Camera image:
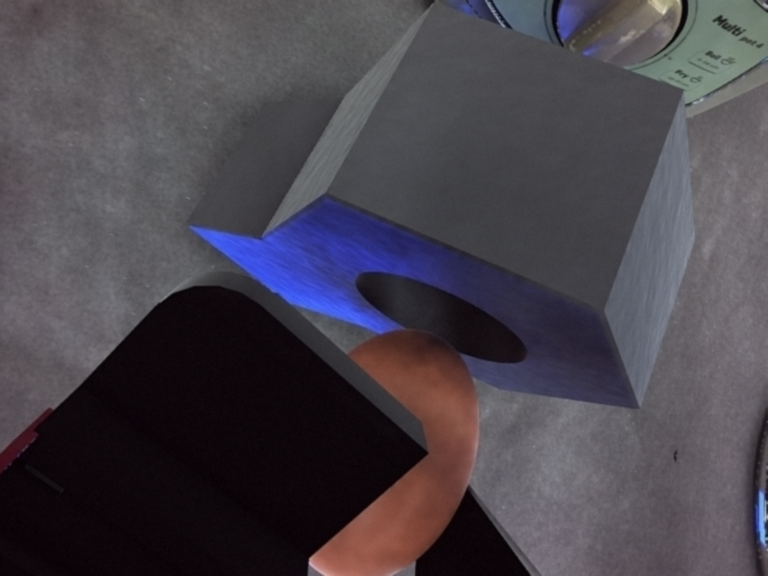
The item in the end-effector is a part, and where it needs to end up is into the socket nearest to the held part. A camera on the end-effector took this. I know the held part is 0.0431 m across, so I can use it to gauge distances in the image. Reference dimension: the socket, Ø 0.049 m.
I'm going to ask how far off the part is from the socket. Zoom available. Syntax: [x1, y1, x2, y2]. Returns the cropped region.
[190, 146, 620, 576]
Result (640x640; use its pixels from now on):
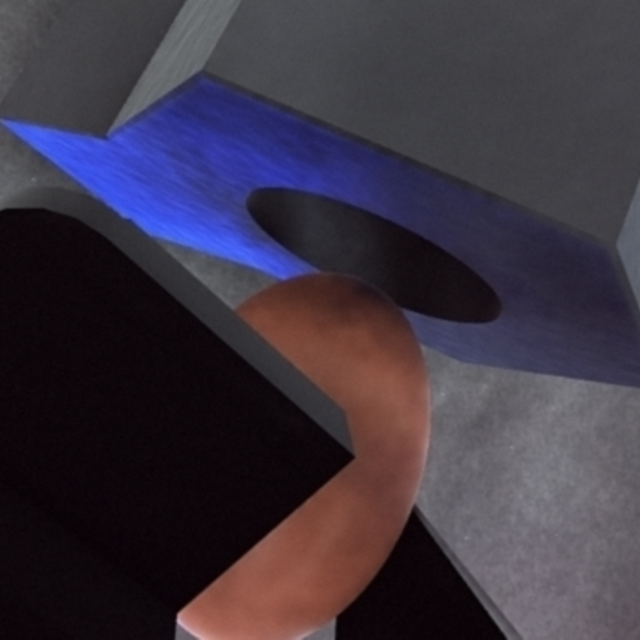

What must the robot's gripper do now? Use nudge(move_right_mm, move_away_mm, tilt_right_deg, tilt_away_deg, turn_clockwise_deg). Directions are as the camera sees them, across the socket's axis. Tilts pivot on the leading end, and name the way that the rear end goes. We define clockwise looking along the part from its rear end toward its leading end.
nudge(-0.9, 0.4, 0, 4, 0)
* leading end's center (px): (363, 284)
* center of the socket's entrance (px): (368, 259)
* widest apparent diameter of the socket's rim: 279 px
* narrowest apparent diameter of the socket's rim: 77 px
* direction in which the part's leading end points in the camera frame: [0.43, -0.83, 0.35]
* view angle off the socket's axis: 74 degrees
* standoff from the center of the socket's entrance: 5 mm
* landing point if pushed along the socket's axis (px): (373, 261)
